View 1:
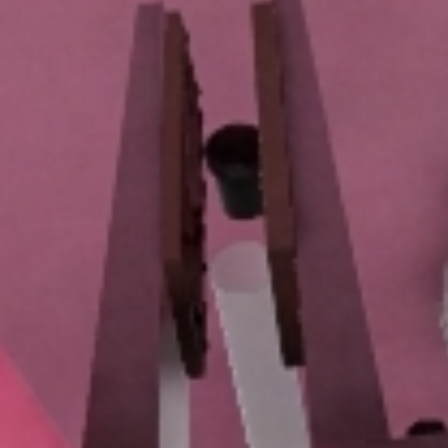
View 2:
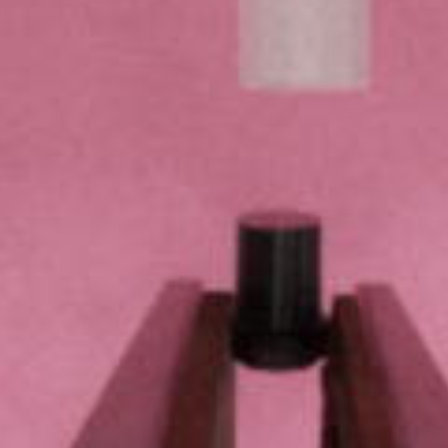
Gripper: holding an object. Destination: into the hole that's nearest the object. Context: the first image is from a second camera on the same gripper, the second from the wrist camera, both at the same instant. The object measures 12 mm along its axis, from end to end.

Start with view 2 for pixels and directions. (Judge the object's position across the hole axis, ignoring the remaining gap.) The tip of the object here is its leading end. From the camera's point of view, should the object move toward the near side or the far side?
Toward the near side.

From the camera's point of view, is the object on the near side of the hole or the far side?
The far side.

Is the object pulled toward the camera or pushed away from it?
pushed

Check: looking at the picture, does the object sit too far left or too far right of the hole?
Too far left

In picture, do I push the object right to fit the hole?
Yes
